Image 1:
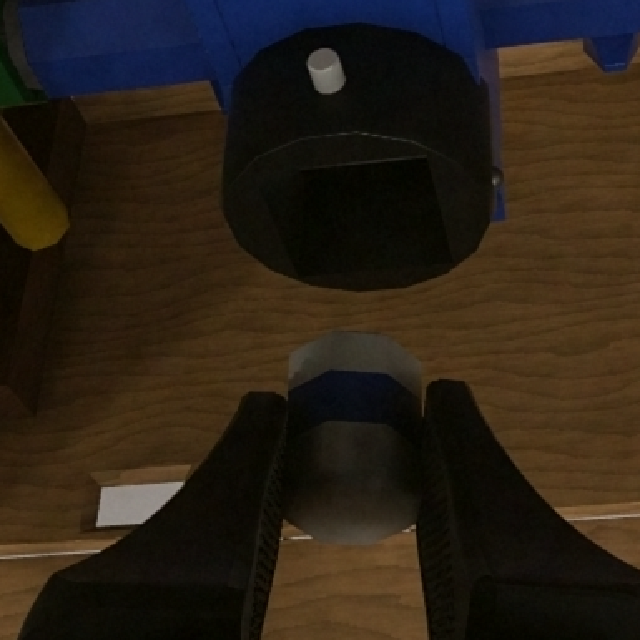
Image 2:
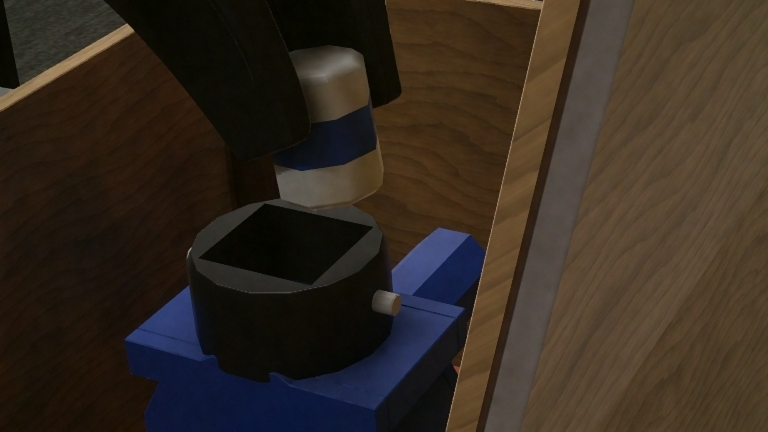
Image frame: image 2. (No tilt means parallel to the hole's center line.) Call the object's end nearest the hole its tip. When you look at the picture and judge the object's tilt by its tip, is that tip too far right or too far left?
The tip is too far right.
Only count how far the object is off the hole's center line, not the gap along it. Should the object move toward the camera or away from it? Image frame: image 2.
away
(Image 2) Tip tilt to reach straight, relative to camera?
6° away from the camera.
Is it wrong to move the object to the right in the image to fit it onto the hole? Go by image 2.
Yes
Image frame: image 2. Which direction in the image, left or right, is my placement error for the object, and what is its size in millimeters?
Right, 12 mm
